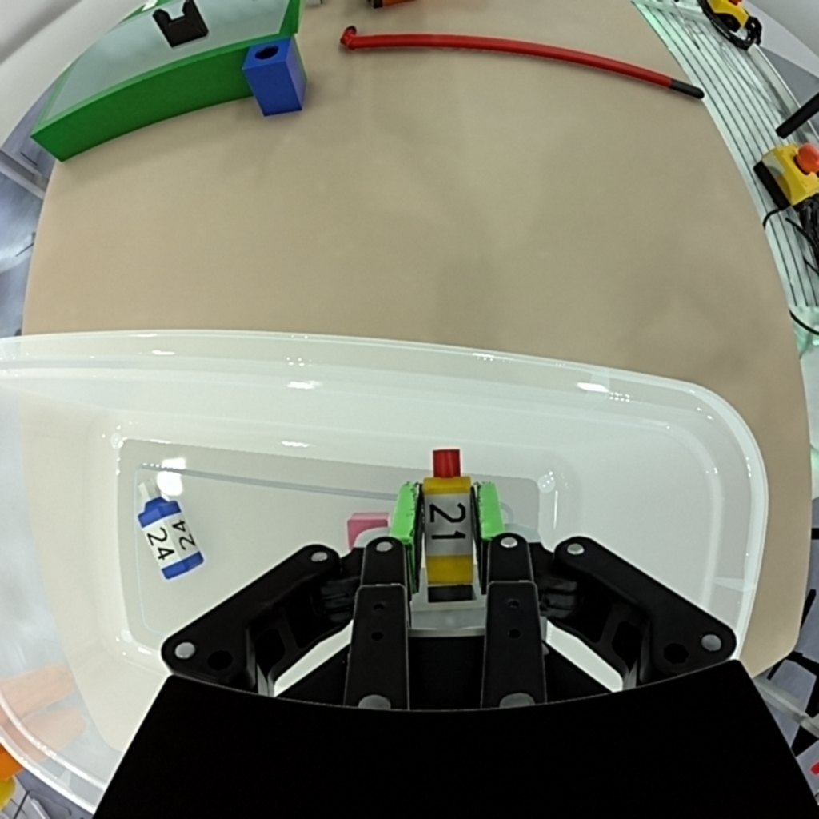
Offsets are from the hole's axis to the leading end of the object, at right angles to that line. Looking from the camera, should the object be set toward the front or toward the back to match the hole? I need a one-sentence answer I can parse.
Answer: It should be set toward the back.

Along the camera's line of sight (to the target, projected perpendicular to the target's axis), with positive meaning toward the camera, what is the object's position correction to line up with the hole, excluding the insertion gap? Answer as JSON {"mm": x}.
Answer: {"mm": -5.8}

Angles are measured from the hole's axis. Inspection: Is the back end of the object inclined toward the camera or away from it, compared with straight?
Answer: The back end is inclined 5° away from the camera.

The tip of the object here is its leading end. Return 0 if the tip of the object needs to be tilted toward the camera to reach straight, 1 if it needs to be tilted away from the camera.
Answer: 1
